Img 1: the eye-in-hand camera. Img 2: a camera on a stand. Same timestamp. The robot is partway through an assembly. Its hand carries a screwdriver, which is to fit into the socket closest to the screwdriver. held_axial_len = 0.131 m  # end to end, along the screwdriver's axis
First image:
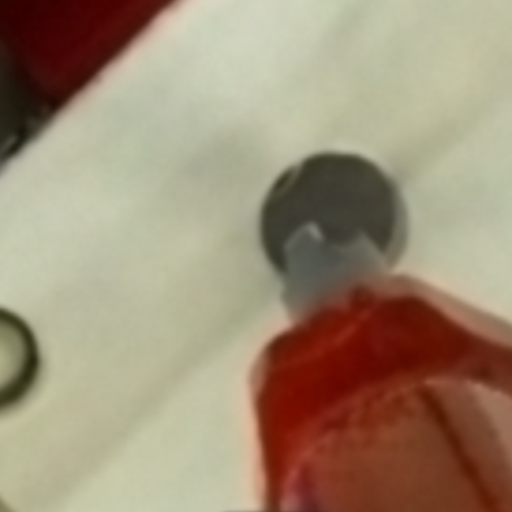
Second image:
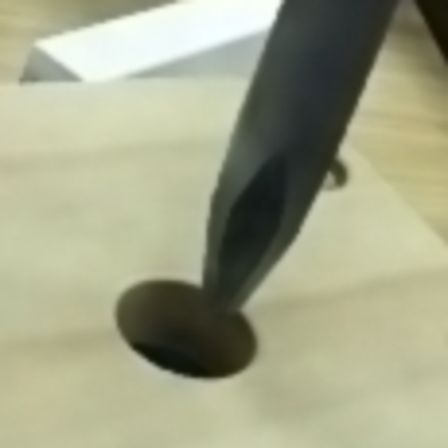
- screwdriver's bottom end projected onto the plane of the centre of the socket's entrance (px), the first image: (312, 238)
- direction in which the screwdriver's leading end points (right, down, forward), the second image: [-0.40, 0.85, 0.34]
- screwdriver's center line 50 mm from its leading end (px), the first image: (388, 411)
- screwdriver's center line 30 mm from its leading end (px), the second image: (324, 42)
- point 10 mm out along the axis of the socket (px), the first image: (345, 237)
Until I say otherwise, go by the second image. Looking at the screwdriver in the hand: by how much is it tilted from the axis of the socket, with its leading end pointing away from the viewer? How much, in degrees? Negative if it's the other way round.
-9
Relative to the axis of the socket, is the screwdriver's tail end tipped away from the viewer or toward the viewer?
away
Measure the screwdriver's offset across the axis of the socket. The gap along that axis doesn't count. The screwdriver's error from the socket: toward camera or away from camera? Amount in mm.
Away from camera, 1.5 mm.
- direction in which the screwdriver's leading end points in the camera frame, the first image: [-0.02, -0.26, 0.96]
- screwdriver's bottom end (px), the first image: (315, 242)
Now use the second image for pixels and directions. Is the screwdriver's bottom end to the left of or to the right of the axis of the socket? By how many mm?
right, 2.1 mm
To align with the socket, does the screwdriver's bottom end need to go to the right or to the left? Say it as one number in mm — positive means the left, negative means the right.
2.1
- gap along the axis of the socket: 3.0 mm
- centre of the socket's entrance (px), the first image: (334, 225)
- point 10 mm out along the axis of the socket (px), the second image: (219, 252)
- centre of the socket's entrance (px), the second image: (187, 326)
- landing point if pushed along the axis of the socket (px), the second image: (209, 326)
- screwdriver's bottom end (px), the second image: (219, 304)
